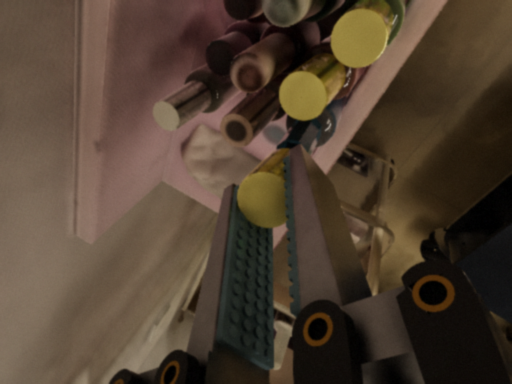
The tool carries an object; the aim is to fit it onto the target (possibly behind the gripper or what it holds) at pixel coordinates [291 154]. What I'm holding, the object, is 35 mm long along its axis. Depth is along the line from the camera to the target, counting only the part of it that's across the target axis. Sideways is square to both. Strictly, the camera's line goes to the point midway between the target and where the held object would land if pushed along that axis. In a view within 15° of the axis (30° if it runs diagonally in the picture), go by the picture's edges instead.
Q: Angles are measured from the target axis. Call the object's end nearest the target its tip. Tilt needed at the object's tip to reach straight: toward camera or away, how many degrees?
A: Toward, 14°
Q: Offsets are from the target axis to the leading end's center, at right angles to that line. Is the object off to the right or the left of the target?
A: It's off to the right.
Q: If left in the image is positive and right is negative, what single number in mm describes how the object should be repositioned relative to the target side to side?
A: +1.7 mm
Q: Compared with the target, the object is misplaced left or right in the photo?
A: Right
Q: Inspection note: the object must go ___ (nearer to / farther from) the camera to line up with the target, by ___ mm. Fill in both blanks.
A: Farther from, 1.8 mm
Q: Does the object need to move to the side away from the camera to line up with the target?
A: Yes
